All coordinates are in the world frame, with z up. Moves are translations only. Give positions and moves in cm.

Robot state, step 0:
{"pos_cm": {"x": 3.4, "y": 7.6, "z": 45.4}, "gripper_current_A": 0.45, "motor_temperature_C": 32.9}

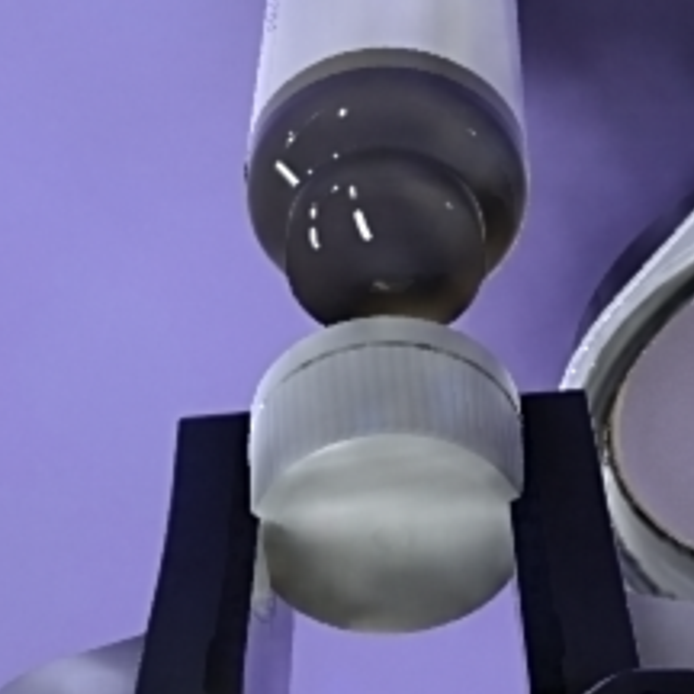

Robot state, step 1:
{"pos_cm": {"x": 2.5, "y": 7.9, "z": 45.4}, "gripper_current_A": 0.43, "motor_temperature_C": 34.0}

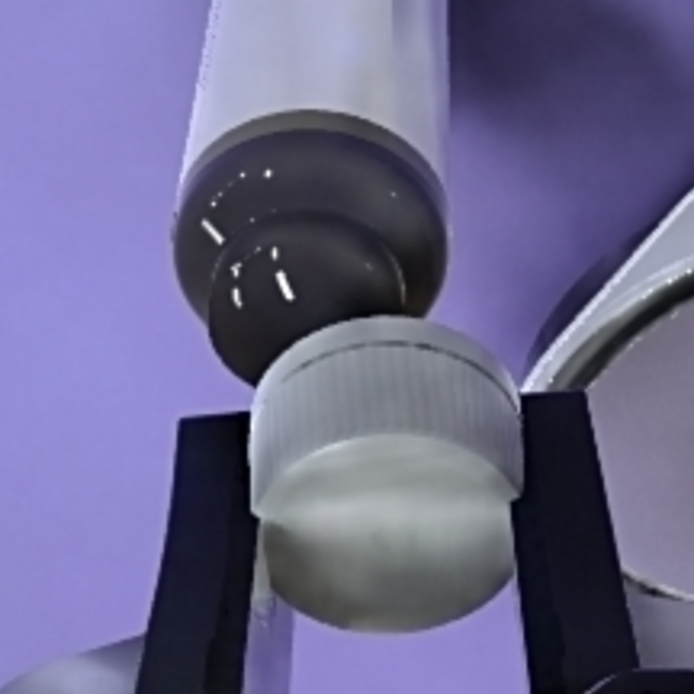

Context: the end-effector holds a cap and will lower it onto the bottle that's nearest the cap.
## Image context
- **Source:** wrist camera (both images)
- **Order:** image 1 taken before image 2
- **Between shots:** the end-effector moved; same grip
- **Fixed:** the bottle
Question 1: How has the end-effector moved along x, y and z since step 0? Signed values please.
{"x": -0.9, "y": 0.3, "z": 0.0}

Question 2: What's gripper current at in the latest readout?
0.43 A
